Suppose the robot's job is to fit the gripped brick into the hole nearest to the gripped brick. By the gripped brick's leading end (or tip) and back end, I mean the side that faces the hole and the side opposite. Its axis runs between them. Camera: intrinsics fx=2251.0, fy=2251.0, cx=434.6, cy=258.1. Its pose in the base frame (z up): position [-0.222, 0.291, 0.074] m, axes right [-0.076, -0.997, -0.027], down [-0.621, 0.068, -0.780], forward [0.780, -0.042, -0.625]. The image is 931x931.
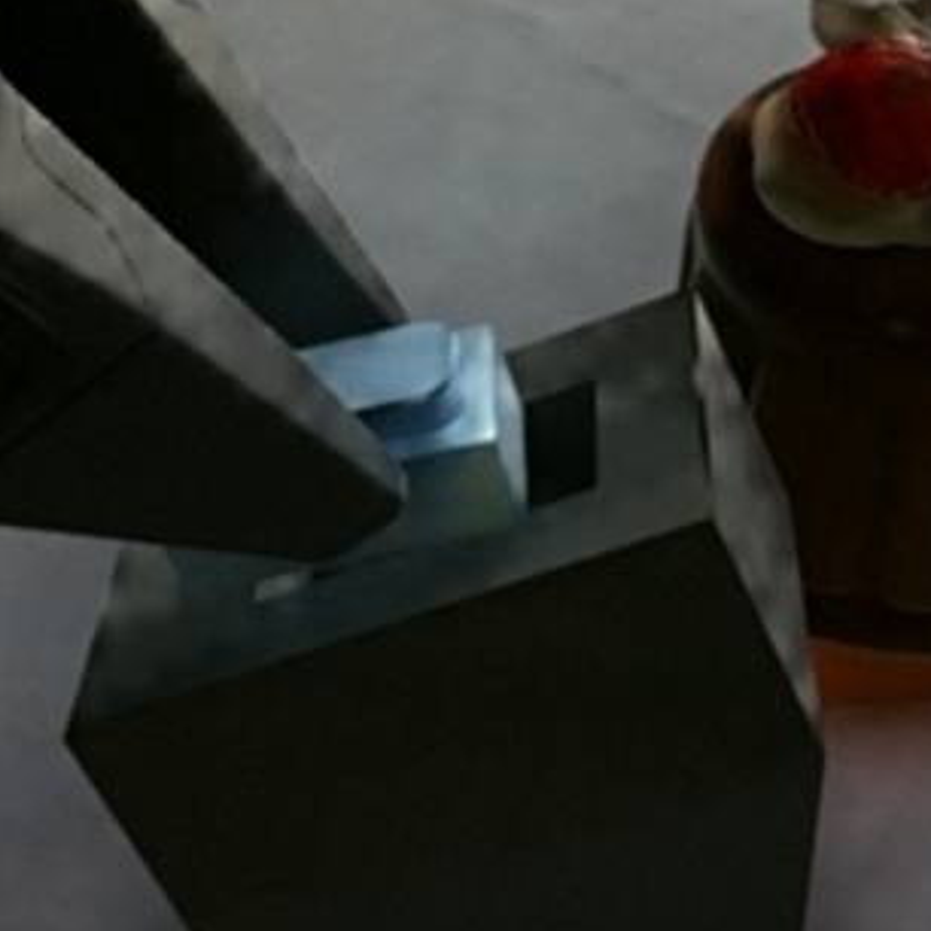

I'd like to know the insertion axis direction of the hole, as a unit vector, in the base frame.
[-0.21, -0.37, -0.90]
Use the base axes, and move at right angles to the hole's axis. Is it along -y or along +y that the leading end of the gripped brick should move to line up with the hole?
-y
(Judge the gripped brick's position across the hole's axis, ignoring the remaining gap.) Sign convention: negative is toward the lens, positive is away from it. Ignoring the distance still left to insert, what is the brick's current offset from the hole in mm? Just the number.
-4
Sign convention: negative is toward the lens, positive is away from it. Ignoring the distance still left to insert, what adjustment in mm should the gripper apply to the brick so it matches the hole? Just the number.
4
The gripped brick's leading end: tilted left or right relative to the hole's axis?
Left
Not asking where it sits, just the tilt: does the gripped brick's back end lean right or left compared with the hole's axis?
Right
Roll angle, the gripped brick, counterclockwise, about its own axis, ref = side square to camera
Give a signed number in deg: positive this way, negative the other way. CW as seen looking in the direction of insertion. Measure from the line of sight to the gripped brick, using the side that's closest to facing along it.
-17
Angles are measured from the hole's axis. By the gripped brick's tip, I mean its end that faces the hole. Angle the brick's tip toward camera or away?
toward
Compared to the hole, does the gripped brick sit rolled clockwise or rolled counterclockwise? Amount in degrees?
0°
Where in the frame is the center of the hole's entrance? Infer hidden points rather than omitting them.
(427,488)
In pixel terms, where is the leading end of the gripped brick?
(356,499)
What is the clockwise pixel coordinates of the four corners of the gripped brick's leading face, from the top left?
(198,476), (522,404), (528,525), (183,598)
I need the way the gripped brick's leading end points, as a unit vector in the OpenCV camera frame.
[0.28, 0.77, 0.57]
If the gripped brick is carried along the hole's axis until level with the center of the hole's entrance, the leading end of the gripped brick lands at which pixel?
(378,540)
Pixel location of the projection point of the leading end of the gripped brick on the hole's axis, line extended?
(406,448)
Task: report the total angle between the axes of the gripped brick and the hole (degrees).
12
